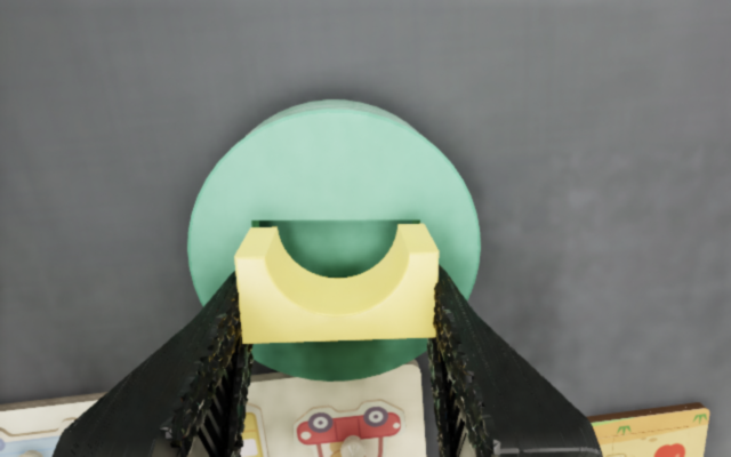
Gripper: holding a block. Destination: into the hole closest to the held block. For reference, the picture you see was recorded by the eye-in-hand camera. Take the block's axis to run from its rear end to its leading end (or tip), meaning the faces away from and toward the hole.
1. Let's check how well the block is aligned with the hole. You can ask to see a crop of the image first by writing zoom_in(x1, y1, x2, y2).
zoom_in(150, 50, 460, 360)
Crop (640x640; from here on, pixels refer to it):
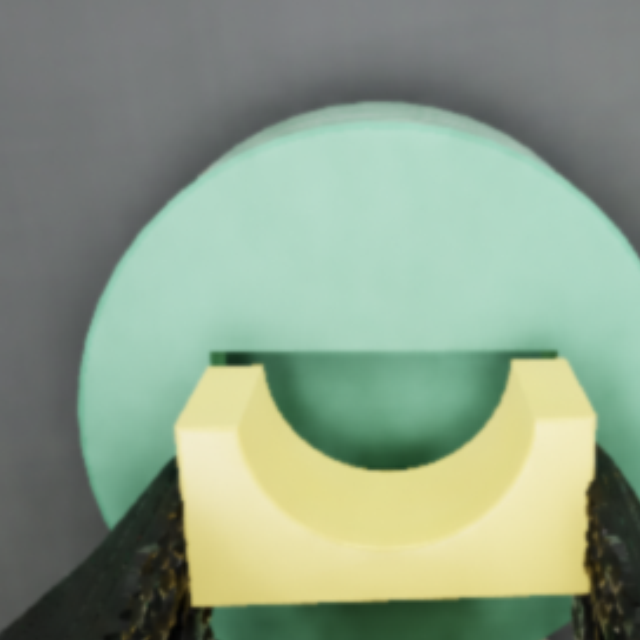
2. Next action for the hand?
Shift the block 1 mm left and 2 mm away from the camera. Then push it straight in.
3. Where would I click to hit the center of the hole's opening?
(385, 430)
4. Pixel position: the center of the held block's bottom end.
(390, 440)
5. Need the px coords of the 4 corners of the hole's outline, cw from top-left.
(209, 351), (557, 350), (549, 504), (218, 508)
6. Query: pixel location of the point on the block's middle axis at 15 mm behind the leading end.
(389, 476)
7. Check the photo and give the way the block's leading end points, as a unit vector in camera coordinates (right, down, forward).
[-0.05, -0.30, 0.95]
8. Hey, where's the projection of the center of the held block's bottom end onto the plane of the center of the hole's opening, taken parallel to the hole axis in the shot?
(389, 420)
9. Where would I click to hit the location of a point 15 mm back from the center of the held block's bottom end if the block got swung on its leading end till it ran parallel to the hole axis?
(391, 477)
